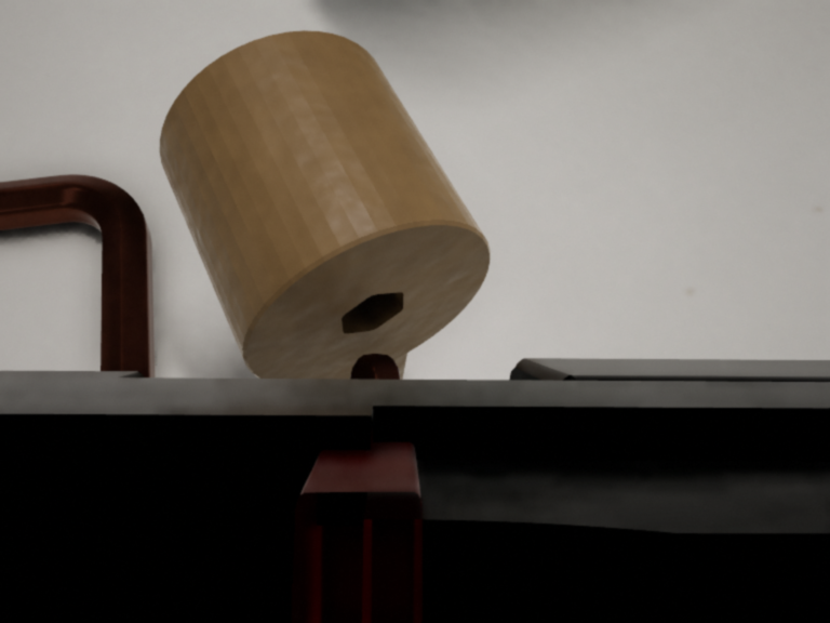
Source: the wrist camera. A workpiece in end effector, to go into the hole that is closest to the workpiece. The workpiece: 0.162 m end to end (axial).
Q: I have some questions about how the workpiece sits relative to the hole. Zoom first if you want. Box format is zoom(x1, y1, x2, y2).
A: zoom(290, 260, 450, 420)
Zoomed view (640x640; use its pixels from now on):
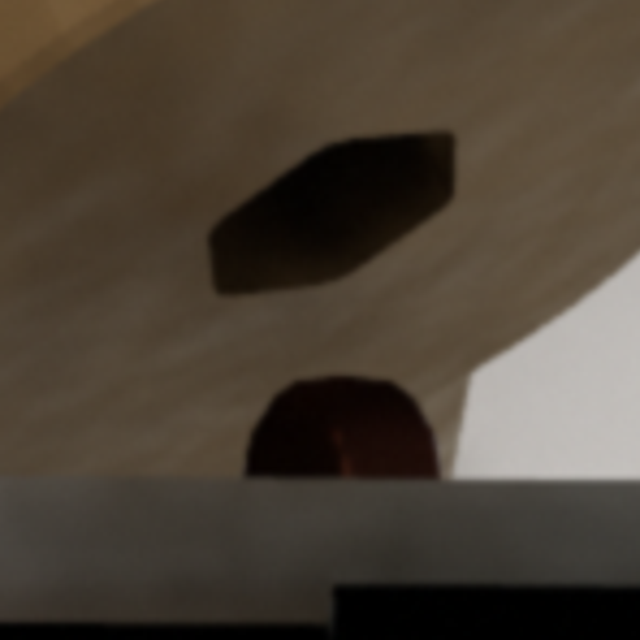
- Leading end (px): (345, 386)
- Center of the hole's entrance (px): (334, 214)
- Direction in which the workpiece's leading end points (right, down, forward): [0.01, -0.96, 0.26]
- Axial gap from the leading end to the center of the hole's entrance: 5.4 mm
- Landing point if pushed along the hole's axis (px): (290, 277)
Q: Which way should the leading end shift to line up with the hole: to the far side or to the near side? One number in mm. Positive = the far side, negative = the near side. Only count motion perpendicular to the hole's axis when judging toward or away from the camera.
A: -3.3
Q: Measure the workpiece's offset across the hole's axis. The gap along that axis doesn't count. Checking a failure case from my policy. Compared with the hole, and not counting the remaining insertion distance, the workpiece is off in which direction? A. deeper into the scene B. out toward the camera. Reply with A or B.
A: A
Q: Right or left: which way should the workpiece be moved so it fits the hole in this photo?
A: right
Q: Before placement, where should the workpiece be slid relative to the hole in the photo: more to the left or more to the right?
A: It should be slid more to the right.
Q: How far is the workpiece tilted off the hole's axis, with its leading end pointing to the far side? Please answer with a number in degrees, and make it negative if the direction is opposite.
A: -9.6
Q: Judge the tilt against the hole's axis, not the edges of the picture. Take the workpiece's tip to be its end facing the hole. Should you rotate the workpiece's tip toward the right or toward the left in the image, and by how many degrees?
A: Toward the left, 27.6°
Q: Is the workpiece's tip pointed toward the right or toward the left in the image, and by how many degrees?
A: Toward the right, 27.6°
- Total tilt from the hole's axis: 29.1°
